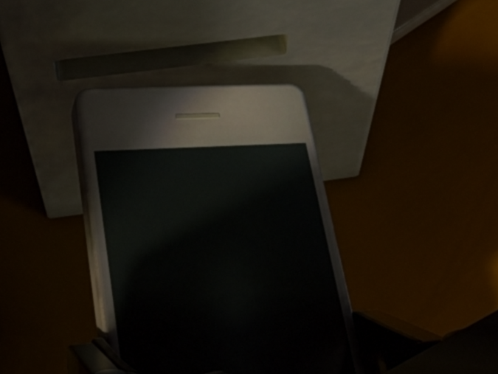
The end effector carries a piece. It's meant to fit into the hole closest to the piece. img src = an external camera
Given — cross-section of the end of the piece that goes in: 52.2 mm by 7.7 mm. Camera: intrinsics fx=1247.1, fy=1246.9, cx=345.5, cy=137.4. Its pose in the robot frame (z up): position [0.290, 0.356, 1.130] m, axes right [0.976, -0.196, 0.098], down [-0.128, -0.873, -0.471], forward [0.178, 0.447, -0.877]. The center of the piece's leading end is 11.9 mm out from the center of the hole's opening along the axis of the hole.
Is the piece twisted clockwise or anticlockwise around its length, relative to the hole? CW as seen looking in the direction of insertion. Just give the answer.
Clockwise
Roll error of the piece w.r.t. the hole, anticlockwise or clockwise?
Clockwise
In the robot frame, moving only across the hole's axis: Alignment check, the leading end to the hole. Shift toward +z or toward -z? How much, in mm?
-z, 3.9 mm
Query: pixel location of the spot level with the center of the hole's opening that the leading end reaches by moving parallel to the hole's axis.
[182, 47]
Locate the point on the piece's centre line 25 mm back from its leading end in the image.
[207, 191]
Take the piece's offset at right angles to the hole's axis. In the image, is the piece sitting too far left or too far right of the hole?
Right
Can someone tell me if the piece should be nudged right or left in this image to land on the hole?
It should be nudged left.
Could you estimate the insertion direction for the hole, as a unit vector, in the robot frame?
[0.00, 1.00, 0.00]
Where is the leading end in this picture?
[189, 91]
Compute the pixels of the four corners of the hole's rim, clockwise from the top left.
[52, 60], [288, 33], [286, 54], [57, 81]
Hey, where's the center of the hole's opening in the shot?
[172, 57]
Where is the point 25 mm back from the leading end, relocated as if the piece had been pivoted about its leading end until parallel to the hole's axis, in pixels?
[205, 191]
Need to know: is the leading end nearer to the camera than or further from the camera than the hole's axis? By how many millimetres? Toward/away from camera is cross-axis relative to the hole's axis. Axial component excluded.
Nearer, 3.8 mm
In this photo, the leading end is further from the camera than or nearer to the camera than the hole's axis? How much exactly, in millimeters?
Nearer, 3.8 mm
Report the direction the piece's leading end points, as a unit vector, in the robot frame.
[-0.01, 1.00, 0.00]
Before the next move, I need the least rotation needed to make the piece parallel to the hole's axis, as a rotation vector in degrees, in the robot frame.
[0, 0, -1]
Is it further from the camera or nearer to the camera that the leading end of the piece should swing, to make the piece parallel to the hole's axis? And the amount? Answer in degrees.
Nearer, 0.1°
